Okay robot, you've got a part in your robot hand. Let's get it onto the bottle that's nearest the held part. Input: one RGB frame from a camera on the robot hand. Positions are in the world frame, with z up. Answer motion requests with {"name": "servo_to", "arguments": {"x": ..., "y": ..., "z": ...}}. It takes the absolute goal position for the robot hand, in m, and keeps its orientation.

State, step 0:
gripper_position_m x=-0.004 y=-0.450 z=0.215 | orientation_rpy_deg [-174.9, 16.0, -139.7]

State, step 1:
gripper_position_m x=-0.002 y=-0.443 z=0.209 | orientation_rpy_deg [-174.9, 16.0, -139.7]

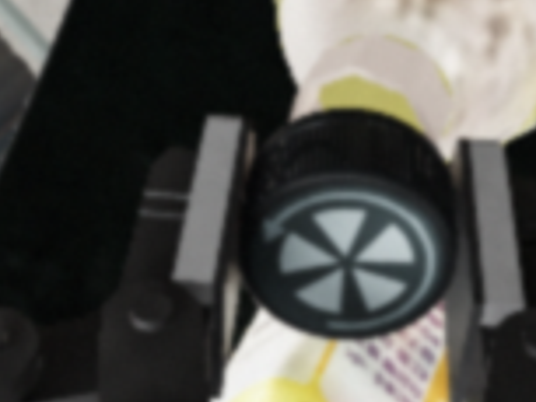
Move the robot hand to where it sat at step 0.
{"name": "servo_to", "arguments": {"x": -0.004, "y": -0.450, "z": 0.215}}
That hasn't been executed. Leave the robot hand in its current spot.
{"name": "servo_to", "arguments": {"x": -0.002, "y": -0.443, "z": 0.209}}
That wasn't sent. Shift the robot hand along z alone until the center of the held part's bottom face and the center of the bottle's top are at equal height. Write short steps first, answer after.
Now at x=-0.002 y=-0.443 z=0.209
Move by x=0.000 y=0.000 z=-0.017
x: -0.002 + 0.000 = -0.002
y: -0.443 + 0.000 = -0.443
z: 0.209 - 0.017 = 0.192
=> {"name": "servo_to", "arguments": {"x": -0.002, "y": -0.443, "z": 0.192}}
